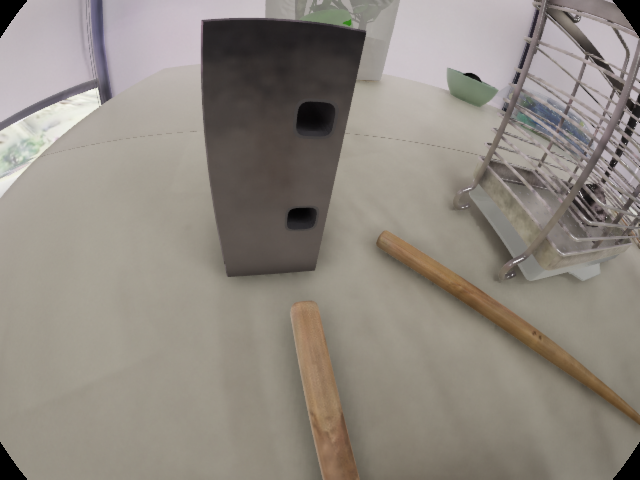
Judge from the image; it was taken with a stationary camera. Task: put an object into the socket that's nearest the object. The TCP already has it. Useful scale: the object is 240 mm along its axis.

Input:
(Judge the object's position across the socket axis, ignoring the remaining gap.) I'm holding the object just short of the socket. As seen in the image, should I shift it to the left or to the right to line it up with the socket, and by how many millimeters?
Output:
To the right, 5.0 mm
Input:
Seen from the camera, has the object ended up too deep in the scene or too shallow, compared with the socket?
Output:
Too deep
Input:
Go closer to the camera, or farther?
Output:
Closer.
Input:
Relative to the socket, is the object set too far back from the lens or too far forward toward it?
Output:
Too far back from the lens, 6.2 mm.
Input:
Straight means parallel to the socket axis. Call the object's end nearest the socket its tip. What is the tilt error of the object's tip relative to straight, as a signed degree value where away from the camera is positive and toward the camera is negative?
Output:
-2°
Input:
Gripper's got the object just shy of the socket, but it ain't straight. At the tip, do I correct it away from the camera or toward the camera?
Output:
Away
